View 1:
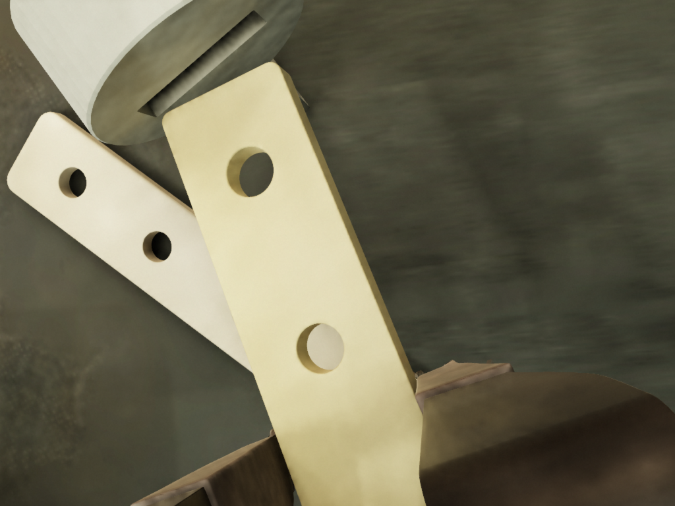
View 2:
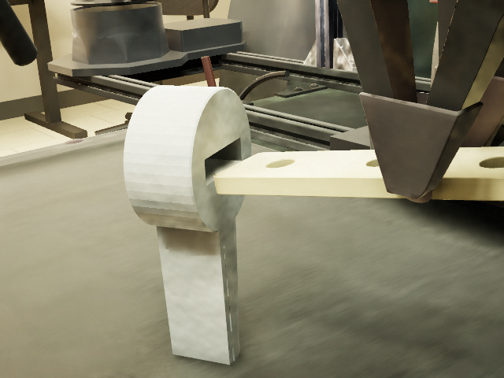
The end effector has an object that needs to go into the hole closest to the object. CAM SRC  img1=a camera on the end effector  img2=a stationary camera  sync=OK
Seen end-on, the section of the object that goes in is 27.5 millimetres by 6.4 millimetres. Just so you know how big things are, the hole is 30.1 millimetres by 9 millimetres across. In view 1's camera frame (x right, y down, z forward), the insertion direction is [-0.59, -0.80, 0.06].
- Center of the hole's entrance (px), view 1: (202, 66)
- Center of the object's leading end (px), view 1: (221, 91)
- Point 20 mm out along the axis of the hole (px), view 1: (262, 146)
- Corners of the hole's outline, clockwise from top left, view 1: (136, 111), (253, 9), (267, 22), (156, 117)
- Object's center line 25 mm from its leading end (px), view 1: (263, 202)
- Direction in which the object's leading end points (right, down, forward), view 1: [-0.36, -0.92, 0.16]
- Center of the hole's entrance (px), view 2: (224, 160)
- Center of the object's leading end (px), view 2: (236, 172)
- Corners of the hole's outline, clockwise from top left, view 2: (204, 159), (240, 137), (241, 160), (206, 185)
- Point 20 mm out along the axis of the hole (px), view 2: (277, 164)
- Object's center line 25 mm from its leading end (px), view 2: (296, 172)
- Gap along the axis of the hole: 4.8 mm
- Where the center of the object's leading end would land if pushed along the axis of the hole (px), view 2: (223, 171)
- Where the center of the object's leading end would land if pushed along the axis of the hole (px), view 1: (207, 72)

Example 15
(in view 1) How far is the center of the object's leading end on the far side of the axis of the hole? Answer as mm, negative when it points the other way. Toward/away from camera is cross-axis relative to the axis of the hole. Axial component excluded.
4.0

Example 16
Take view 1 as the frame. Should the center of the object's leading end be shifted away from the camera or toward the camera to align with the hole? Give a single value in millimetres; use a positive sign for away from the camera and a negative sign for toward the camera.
-4.0

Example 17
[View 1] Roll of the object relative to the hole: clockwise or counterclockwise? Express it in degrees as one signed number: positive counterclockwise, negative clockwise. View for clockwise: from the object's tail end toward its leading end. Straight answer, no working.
2

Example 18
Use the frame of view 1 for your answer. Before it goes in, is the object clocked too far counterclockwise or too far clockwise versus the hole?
counterclockwise

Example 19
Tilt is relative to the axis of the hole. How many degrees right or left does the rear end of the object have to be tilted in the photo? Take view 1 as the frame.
15° right.

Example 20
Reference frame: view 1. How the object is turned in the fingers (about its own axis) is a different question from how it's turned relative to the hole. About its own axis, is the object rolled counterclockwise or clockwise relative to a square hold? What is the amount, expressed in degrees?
Counterclockwise, 3°

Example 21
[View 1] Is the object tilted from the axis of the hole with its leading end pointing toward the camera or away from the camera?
Away

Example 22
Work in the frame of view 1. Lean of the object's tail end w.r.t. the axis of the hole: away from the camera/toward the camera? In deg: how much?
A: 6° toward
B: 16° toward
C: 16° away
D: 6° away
A

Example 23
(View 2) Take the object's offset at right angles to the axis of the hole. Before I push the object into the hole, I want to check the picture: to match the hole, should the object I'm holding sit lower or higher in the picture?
higher

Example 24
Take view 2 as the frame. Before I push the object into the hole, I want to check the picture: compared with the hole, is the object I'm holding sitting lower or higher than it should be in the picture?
lower
